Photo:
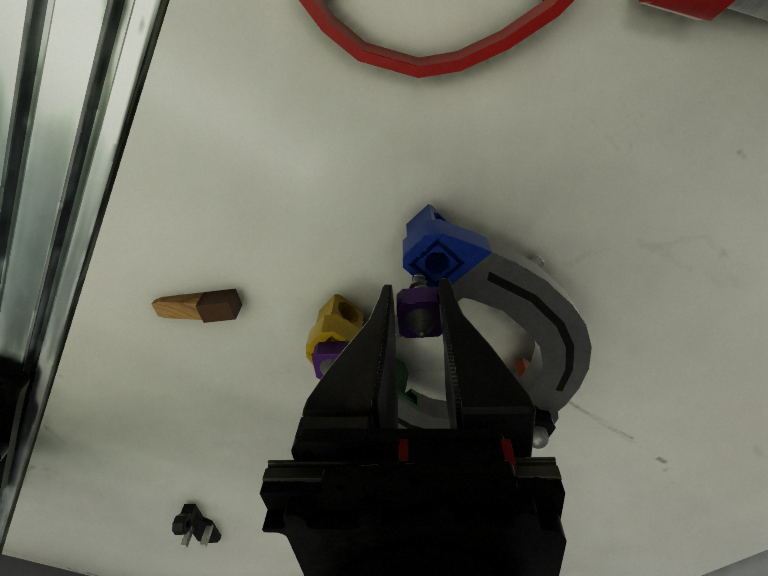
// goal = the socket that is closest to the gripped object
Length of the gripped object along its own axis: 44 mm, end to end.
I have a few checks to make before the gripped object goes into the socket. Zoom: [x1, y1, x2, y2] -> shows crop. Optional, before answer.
[360, 210, 480, 330]
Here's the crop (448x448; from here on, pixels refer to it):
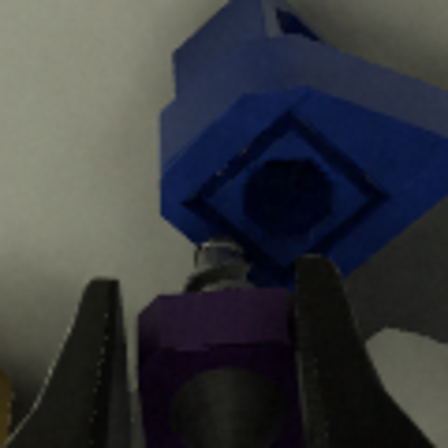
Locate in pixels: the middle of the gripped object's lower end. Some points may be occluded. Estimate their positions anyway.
(218, 248)
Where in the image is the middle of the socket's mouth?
(288, 201)
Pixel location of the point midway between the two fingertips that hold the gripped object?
(227, 367)
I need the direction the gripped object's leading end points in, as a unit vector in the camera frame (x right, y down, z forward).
[0.03, -0.60, 0.80]
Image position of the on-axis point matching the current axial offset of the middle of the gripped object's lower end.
(289, 207)
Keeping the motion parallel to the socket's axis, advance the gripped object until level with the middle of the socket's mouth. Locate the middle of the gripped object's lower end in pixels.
(218, 241)
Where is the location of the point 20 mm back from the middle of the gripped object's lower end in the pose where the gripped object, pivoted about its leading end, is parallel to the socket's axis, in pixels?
(226, 334)
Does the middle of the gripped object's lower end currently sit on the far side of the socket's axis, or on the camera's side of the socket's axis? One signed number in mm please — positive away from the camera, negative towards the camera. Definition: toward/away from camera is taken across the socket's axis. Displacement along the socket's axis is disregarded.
5
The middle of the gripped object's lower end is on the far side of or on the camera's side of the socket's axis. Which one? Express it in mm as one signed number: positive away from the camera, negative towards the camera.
5
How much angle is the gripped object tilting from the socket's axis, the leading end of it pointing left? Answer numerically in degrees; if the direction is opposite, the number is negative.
-1
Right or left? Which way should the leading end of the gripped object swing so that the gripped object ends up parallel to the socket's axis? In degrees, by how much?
1 degree left
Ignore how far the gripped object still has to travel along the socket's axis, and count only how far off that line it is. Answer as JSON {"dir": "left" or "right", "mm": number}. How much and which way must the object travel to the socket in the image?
{"dir": "right", "mm": 10}
